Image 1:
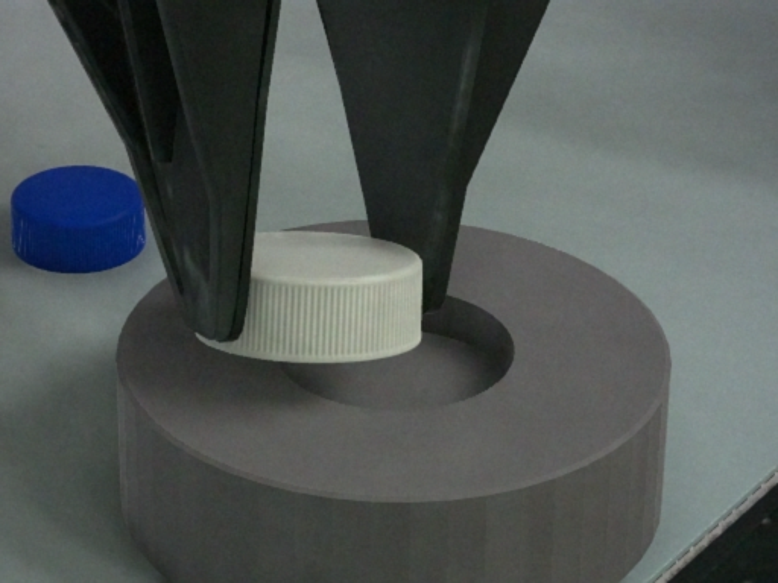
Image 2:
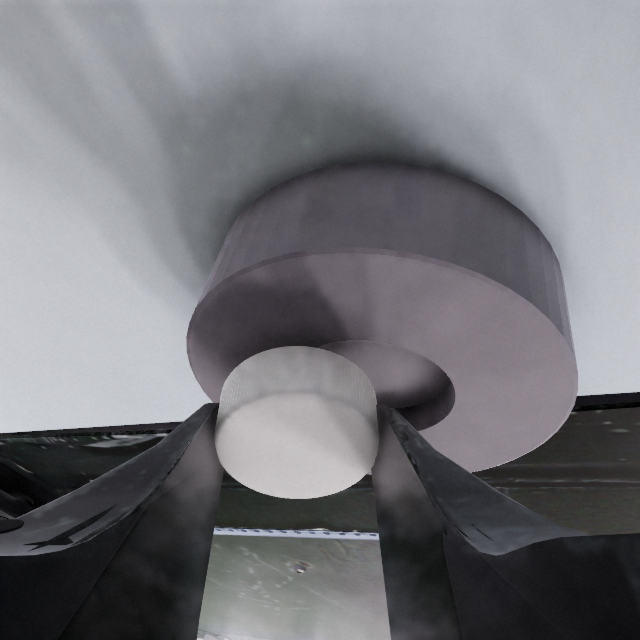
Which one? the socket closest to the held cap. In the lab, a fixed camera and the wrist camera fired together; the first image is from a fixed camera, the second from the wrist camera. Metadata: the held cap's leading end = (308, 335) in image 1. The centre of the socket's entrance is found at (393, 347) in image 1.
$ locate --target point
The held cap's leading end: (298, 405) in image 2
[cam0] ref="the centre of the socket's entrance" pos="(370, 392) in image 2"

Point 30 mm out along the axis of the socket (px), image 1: (396, 210)
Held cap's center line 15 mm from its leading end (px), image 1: (310, 257)
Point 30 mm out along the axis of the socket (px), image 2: (356, 493)
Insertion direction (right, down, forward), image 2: [0.17, -0.75, 0.64]
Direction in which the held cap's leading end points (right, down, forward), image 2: [0.00, -0.60, 0.80]
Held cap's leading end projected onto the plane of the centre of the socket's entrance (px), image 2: (304, 381)
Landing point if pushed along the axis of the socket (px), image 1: (308, 371)
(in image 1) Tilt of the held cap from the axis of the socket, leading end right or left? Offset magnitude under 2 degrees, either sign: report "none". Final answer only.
none
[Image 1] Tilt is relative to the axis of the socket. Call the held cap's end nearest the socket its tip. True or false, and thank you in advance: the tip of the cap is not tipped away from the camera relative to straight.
True
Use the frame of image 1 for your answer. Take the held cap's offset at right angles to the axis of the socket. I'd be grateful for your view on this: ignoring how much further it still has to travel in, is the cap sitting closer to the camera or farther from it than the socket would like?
closer
